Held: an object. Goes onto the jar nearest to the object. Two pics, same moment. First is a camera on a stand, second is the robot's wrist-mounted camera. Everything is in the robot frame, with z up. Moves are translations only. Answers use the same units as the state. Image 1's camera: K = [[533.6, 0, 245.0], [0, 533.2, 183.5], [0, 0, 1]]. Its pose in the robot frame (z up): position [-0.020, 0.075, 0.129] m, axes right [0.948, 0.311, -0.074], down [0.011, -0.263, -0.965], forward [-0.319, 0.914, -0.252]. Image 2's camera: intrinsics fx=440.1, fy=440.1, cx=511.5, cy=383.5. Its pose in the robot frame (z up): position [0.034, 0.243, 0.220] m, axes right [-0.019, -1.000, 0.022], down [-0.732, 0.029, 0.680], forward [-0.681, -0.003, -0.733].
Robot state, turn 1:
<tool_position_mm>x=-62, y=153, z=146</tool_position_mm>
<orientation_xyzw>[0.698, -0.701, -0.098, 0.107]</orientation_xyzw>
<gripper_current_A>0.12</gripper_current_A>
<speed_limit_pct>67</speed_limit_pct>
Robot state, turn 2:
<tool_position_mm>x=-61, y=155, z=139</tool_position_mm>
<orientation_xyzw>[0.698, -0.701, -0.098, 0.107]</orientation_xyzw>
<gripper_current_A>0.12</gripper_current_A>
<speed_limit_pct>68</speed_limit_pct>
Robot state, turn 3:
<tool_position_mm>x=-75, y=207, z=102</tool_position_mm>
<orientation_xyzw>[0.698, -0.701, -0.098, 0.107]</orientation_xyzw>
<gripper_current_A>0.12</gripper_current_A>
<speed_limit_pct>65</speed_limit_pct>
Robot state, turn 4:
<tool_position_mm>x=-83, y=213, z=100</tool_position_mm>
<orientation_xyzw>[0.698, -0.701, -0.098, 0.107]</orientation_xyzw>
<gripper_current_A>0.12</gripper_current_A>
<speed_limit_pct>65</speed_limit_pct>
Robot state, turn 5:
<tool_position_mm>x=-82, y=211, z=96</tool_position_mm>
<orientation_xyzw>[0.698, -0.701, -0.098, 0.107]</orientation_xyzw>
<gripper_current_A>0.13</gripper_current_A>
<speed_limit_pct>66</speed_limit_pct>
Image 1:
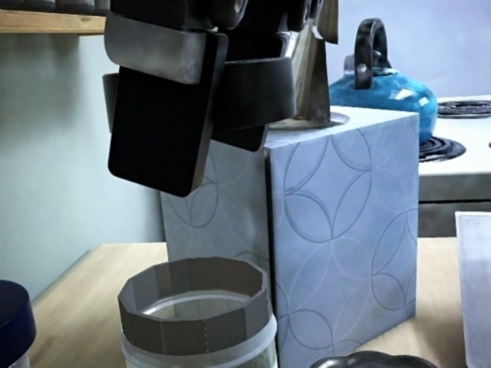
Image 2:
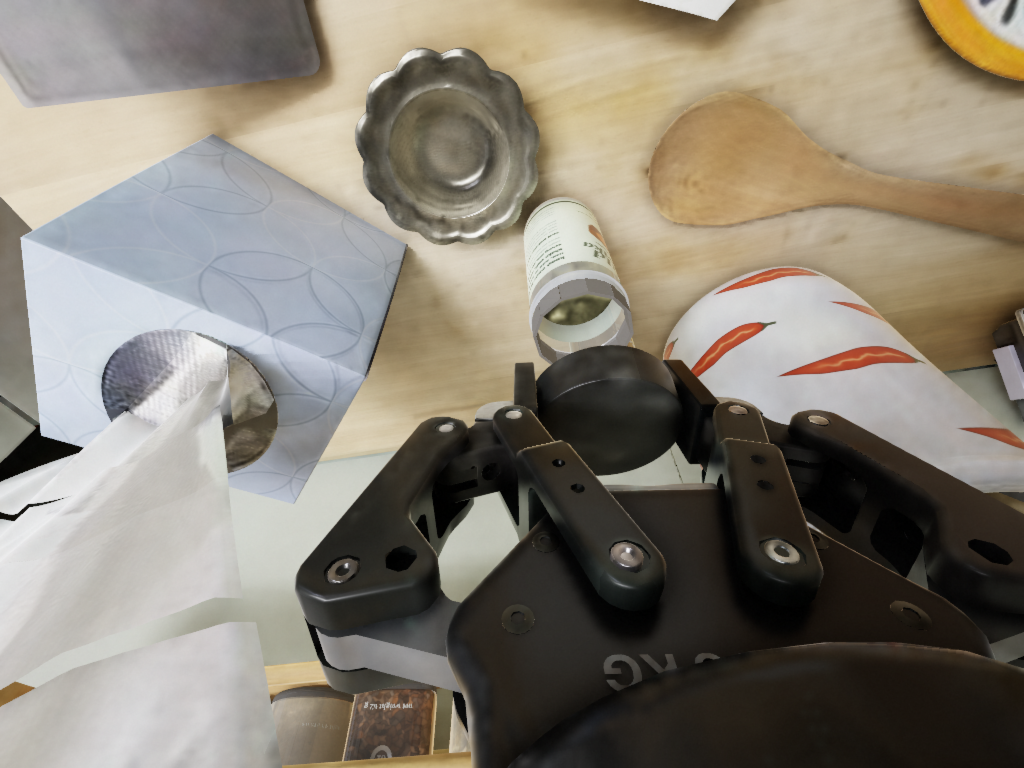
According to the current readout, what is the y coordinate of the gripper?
211 mm
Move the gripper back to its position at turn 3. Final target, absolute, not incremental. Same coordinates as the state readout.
x=-75, y=207, z=102
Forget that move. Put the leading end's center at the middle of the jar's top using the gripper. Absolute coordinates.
x=-89, y=209, z=47
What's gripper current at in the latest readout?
0.13 A
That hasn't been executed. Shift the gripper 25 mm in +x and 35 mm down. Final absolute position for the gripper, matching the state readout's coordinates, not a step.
x=-57, y=211, z=61
